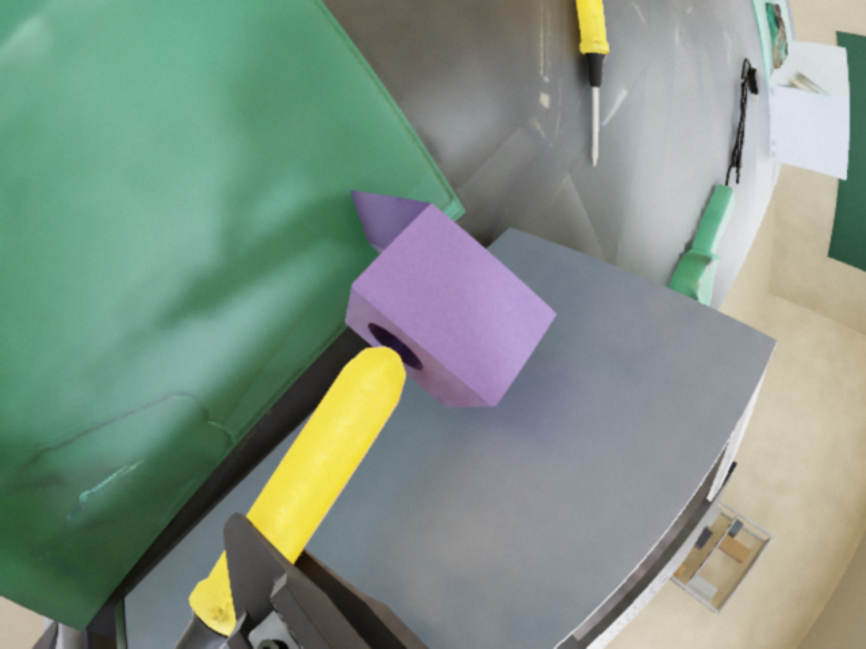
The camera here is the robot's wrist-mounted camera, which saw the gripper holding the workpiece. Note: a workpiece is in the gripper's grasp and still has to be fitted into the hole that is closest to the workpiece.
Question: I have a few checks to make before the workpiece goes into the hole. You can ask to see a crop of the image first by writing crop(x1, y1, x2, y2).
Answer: crop(220, 250, 490, 520)
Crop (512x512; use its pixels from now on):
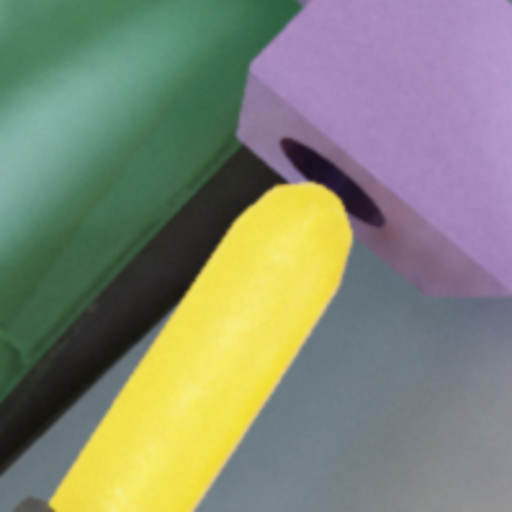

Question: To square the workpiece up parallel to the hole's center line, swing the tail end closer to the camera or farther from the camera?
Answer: Farther

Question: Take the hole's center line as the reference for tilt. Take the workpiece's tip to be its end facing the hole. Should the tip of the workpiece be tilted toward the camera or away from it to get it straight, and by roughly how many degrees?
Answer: Toward the camera, 8°

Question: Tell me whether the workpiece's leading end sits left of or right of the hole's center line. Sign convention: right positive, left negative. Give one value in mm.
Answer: 0

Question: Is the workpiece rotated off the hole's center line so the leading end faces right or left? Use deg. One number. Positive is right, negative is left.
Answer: -5

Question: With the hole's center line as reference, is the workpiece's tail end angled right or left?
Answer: Right
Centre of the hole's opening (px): [331, 183]
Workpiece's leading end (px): [325, 196]
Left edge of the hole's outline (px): [279, 139]
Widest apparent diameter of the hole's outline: 136 px
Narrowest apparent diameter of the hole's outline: 30 px
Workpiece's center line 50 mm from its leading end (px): [143, 461]
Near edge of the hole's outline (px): [342, 170]
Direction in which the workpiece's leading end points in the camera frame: [0.49, -0.74, 0.46]
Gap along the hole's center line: 2 mm
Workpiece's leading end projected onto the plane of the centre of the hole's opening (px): [334, 185]
